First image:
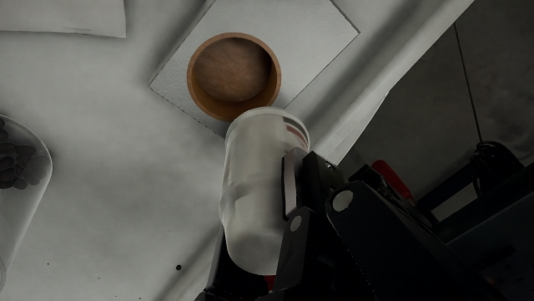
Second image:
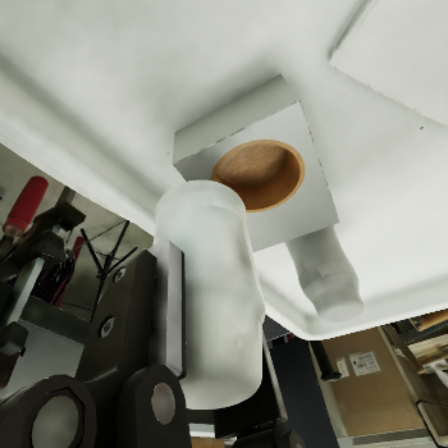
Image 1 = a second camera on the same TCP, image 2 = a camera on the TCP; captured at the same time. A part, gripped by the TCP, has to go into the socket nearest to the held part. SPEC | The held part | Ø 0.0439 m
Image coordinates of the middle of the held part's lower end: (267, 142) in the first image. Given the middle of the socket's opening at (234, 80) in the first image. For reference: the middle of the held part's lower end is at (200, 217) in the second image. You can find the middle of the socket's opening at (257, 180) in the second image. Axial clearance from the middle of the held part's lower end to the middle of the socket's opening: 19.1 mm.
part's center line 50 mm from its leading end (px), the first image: (267, 212)
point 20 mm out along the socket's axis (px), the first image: (236, 96)
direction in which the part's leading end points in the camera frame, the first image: [0.00, -0.58, 0.81]
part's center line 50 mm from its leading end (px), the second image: (205, 317)
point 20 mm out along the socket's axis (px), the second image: (265, 207)
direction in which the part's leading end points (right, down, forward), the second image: [-0.05, -0.57, 0.82]
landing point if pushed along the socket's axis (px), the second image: (198, 190)
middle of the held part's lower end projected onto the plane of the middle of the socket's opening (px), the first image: (263, 125)

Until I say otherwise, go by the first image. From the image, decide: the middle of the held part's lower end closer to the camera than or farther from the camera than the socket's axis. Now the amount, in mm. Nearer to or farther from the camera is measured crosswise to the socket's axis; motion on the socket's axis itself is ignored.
farther, 29.2 mm

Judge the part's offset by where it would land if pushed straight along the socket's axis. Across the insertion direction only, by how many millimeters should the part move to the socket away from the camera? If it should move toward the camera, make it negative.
-29.2 mm

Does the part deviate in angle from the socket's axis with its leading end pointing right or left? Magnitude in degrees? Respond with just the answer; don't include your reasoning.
right, 7°

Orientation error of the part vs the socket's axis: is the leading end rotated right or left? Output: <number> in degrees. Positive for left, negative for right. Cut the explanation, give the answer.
-7

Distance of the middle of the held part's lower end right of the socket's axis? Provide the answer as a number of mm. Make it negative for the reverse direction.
11.0

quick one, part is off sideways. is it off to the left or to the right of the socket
to the right

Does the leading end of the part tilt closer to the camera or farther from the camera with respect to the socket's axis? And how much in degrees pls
closer, 1°

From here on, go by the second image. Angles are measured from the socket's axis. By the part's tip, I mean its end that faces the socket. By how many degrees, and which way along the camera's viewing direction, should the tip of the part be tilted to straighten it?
7° toward the camera
